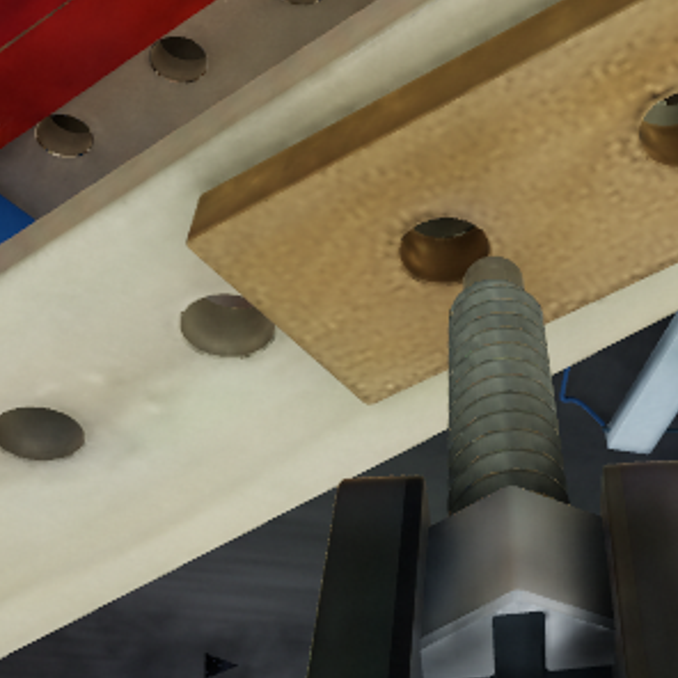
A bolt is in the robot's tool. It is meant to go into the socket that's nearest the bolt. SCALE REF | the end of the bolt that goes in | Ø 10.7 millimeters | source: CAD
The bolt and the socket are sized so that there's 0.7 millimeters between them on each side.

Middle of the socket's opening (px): [444, 252]
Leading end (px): [493, 279]
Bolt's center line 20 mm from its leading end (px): [500, 394]
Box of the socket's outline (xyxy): [399, 219, 489, 284]
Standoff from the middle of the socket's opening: 11 mm
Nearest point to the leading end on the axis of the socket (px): [446, 314]
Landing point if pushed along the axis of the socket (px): [488, 218]
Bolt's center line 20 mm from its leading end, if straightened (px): [503, 420]
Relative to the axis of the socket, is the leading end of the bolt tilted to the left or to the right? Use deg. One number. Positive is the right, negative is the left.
0.6
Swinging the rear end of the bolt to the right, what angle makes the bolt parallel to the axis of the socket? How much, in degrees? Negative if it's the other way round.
0.6
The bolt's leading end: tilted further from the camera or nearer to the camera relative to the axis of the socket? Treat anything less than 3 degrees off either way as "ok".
Further
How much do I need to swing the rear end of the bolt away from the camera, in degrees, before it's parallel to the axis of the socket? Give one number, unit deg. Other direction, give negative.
11.1
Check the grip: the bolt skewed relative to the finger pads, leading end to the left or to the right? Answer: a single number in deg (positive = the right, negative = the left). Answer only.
-2.5
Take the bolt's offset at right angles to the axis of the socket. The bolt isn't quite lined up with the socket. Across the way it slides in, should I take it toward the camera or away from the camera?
away
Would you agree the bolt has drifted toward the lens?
Yes
